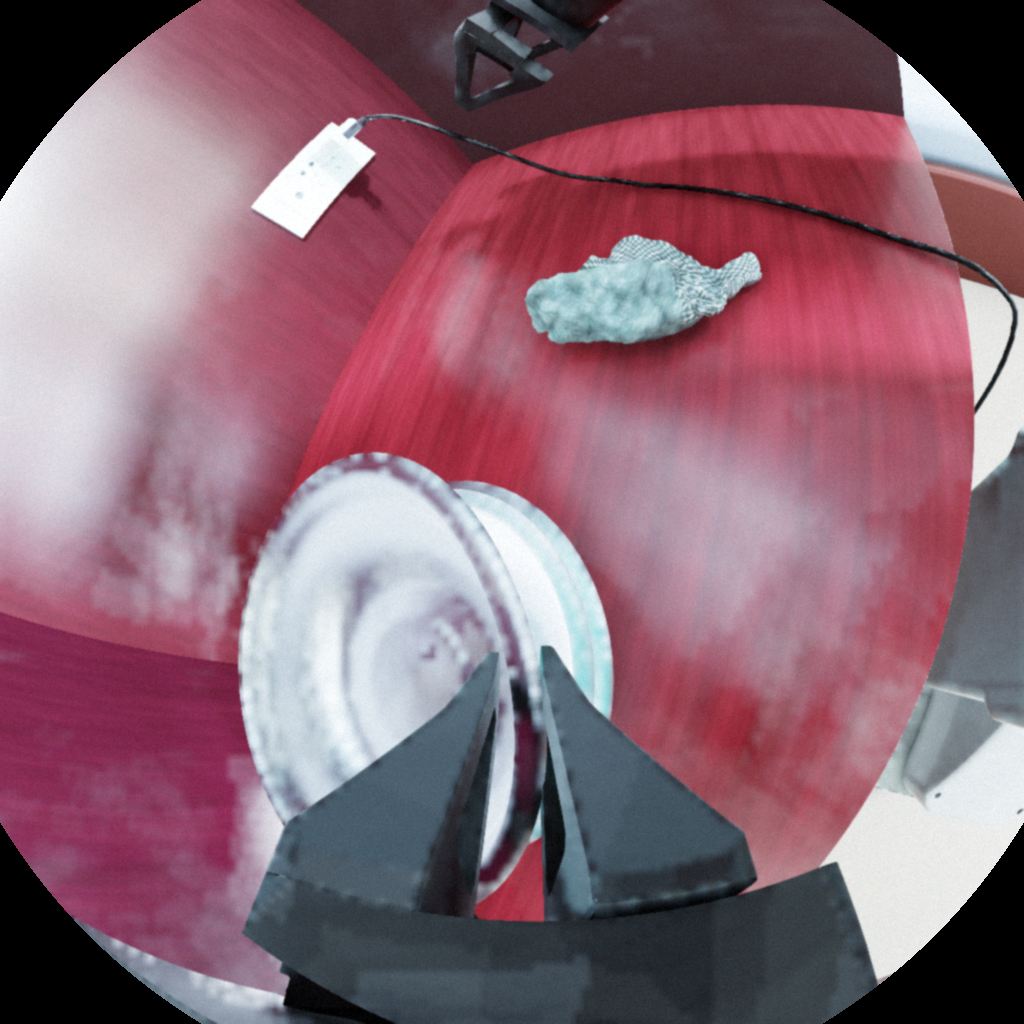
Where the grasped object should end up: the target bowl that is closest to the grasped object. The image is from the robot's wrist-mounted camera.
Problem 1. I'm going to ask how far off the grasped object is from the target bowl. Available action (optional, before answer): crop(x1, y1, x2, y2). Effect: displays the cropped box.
crop(220, 420, 800, 1000)
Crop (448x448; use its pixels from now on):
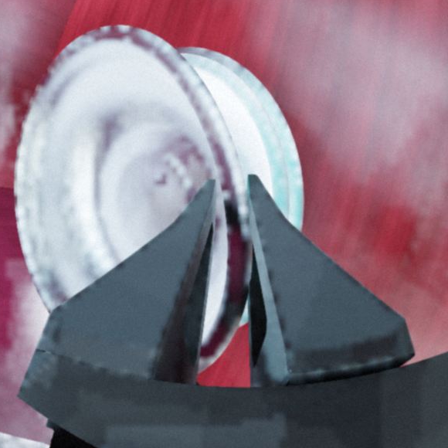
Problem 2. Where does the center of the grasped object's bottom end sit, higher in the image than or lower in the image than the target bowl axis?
Lower
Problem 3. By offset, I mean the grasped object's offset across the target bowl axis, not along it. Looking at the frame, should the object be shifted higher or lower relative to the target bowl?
Higher
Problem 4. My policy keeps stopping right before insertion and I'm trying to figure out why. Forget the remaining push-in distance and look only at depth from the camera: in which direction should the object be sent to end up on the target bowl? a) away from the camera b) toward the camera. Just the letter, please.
a
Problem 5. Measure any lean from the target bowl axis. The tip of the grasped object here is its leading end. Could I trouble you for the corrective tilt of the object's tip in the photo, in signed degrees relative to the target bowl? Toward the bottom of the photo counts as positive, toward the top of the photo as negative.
+4°
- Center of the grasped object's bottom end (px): (149, 203)
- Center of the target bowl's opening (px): (147, 193)
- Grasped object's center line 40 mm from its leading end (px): (91, 209)
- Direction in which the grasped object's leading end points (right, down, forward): [0.53, 0.22, 0.82]
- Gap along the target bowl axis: 7.8 mm
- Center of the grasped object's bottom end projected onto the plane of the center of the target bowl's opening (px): (159, 203)
